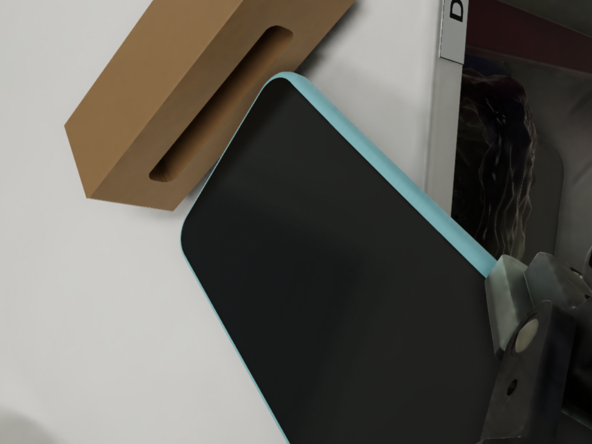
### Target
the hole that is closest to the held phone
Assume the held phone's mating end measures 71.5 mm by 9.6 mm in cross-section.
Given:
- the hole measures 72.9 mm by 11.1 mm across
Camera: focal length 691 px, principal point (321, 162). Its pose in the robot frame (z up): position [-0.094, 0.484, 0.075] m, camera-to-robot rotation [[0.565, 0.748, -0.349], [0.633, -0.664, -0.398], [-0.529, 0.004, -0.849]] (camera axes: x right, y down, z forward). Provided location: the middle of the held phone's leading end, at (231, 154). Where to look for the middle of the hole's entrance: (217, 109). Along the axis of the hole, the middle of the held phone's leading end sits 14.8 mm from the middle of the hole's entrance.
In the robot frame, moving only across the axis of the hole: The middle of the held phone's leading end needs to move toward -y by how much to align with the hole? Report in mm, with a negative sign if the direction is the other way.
-5.6
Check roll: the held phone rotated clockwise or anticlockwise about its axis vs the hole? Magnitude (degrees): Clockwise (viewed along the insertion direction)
1° anticlockwise
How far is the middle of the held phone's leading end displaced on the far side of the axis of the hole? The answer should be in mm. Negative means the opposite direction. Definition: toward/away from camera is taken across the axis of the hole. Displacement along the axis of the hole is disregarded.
6.1
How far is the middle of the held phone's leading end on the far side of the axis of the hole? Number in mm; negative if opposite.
6.1
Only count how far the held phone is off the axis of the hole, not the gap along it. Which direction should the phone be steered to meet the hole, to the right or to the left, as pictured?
It should be steered to the right.
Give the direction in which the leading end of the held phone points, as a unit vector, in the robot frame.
[-0.92, -0.23, -0.33]
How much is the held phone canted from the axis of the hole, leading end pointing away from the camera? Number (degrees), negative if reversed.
12
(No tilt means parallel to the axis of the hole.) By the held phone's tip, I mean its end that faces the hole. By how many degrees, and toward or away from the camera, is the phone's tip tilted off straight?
12 degrees, away from the camera.
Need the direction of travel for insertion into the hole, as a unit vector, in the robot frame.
[-0.97, 0.00, -0.25]
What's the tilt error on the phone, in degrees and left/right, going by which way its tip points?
7° left
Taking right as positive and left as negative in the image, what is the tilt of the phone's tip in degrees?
-7°
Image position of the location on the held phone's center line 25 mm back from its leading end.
(264, 198)
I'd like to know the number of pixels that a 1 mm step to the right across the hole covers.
3.0
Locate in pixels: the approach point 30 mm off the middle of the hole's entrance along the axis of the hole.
(250, 176)
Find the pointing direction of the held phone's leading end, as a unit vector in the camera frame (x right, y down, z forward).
[-0.49, -0.54, 0.69]
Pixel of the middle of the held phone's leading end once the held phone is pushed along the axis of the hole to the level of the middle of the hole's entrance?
(215, 123)
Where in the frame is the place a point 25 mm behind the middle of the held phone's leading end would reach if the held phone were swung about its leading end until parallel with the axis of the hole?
(259, 213)
